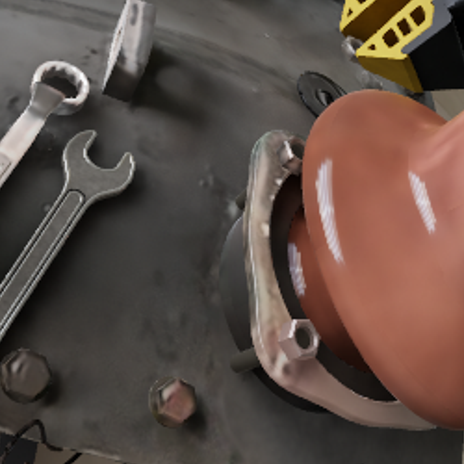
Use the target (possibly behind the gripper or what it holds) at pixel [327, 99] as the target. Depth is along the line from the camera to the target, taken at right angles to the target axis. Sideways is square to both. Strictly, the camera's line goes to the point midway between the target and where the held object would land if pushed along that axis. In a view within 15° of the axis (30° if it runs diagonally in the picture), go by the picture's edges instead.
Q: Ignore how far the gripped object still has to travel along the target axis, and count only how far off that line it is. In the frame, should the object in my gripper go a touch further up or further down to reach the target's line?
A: down
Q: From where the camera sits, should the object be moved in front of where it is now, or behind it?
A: in front
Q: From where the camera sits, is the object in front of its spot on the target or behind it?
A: behind
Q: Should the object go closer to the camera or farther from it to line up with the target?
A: Closer
